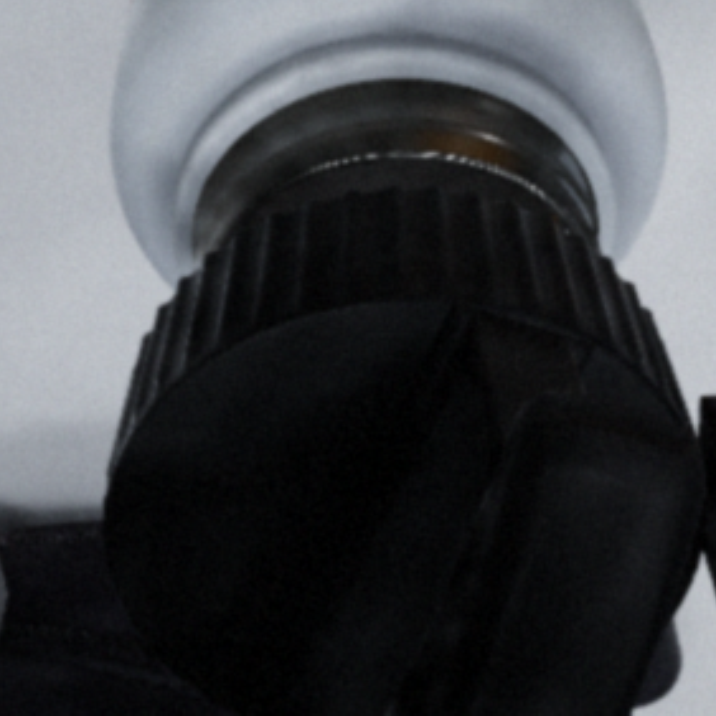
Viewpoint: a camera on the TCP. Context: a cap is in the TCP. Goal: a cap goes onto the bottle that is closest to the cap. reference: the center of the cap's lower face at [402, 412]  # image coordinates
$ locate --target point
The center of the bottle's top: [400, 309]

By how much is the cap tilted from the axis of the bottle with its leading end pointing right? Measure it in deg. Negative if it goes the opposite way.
0.1
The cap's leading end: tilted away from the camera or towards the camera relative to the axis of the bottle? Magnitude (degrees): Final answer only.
Away, 7.8°
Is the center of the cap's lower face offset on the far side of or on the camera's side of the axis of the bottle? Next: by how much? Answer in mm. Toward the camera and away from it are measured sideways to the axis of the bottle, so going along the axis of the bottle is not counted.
Camera's side, 6 mm
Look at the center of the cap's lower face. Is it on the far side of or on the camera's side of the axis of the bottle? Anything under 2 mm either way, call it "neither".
Camera's side
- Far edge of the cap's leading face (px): [414, 606]
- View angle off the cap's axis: 40.0°
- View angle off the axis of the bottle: 44.0°
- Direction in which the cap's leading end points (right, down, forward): [-0.06, -0.48, 0.88]
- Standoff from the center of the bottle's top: 25 mm
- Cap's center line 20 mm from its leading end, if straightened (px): [409, 542]
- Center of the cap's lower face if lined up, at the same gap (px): [408, 446]
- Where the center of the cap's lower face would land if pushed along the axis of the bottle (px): [394, 276]
